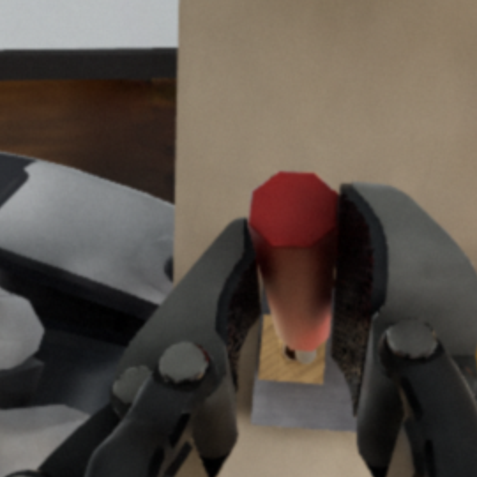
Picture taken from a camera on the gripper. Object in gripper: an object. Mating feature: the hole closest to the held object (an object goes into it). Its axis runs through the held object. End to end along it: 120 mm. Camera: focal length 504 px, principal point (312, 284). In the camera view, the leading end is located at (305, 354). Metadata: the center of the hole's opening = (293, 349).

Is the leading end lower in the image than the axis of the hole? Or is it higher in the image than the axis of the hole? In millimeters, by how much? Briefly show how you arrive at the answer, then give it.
Leading end at (305, 354), hole at (293, 349)
Gap along the axis ≈ 22.2 mm
Pushed straight in, it lands at (305, 354)
Its miss has a component of 5.5 px toward the bottom of the picture
Scale that way ≈ 2.18 px/mm
Offset = 5.5 / 2.18 = 2.5 mm
Answer: Lower, 2.5 mm
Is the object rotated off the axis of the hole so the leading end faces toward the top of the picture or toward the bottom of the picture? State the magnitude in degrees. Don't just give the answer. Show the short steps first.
Leading end at (305, 354)
50 mm back along its center line: (302, 317)
If it were straight, that would be at (305, 353)
The difference has a component of 36.6 px toward the top of the picture
At about 3.09 px/mm, that's 36.6 / 3.09 = 11.8 mm
Its rear end leans asin(11.8 / 50) = 14° that way, so its leading end points toward the bottom of the picture
Answer: Down, 14°
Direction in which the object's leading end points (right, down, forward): [0.01, 0.37, 0.93]
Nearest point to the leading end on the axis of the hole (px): (291, 348)
